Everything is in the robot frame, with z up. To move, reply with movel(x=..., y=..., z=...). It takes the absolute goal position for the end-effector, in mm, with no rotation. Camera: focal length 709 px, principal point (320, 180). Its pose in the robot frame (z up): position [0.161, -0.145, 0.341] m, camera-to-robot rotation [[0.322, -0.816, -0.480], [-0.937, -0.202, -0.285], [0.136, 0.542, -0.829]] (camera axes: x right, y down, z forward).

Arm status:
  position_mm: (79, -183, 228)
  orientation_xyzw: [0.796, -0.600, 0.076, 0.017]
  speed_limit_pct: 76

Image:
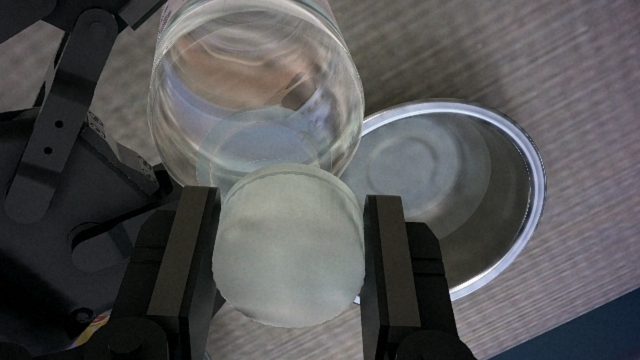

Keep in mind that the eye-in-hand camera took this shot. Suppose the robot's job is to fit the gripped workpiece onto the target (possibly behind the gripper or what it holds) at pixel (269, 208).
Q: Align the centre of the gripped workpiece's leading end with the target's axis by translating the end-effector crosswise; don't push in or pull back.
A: movel(x=80, y=-178, z=228)
